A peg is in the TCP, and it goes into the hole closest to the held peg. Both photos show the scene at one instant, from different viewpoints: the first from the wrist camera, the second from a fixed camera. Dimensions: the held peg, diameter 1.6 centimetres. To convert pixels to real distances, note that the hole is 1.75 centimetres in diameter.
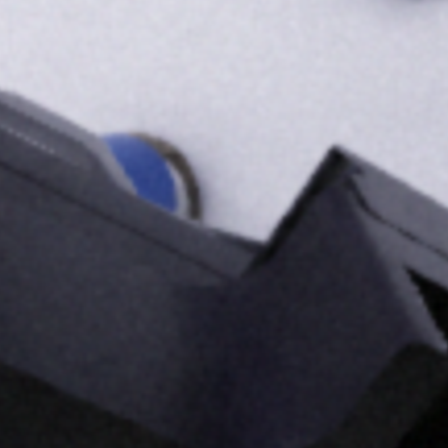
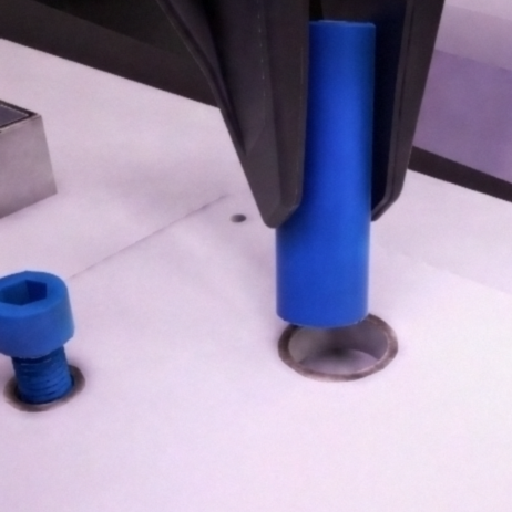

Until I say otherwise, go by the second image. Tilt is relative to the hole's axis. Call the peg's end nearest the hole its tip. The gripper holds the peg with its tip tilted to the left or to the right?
The tip is tilted to the left.

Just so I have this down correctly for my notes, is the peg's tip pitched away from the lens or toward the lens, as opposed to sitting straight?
Toward

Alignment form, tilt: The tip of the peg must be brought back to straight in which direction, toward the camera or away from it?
The tip must be brought back 17° away from the camera.

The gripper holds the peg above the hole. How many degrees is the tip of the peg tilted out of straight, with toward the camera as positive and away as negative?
+17°

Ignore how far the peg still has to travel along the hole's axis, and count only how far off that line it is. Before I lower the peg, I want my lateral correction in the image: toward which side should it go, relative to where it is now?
The right.

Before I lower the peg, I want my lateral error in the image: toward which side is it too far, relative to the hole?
The left.

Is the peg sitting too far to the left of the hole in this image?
Yes
